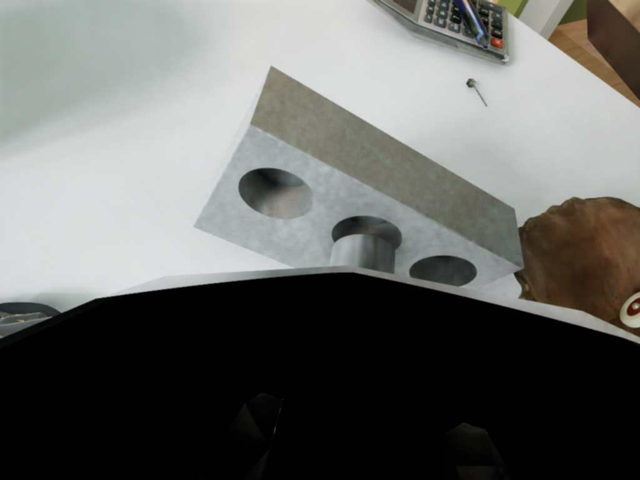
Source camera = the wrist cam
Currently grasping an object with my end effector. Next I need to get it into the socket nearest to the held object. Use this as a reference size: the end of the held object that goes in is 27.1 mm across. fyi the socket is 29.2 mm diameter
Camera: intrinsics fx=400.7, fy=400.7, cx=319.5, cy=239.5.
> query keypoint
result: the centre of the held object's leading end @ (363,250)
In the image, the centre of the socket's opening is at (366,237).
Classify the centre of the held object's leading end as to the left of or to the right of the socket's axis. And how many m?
0.0006 m left
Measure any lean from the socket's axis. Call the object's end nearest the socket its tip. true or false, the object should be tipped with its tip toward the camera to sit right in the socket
false
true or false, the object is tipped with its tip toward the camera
true
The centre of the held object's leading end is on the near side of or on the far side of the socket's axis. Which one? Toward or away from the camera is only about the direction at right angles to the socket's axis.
Far side
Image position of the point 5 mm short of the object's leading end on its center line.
(362,260)
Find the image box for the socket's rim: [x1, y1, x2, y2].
[331, 215, 402, 256]
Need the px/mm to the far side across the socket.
1.4
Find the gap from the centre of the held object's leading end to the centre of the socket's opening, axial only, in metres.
0.0018
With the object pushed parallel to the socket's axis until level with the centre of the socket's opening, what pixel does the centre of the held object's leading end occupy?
(364,247)
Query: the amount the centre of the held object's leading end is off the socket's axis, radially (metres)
0.0075
